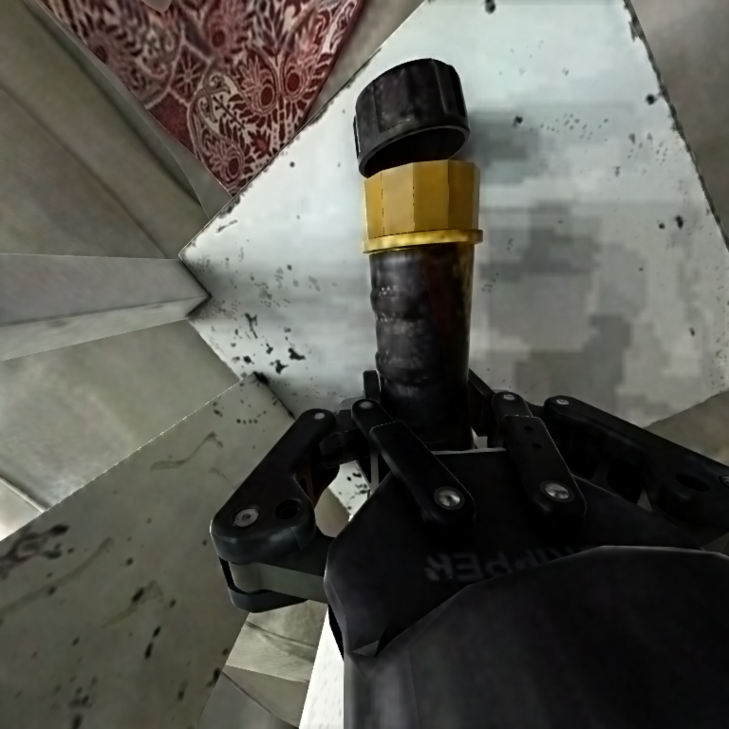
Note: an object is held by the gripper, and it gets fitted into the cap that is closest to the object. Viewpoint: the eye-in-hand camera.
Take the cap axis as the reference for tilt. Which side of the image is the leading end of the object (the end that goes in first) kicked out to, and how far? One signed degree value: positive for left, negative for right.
-9°
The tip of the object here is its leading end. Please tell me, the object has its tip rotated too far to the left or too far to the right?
Too far to the right.
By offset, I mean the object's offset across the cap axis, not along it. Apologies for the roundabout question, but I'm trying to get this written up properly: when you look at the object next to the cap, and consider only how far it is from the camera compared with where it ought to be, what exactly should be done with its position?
Move it farther from the camera
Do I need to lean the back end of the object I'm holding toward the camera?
Yes.
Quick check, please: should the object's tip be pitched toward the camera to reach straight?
No
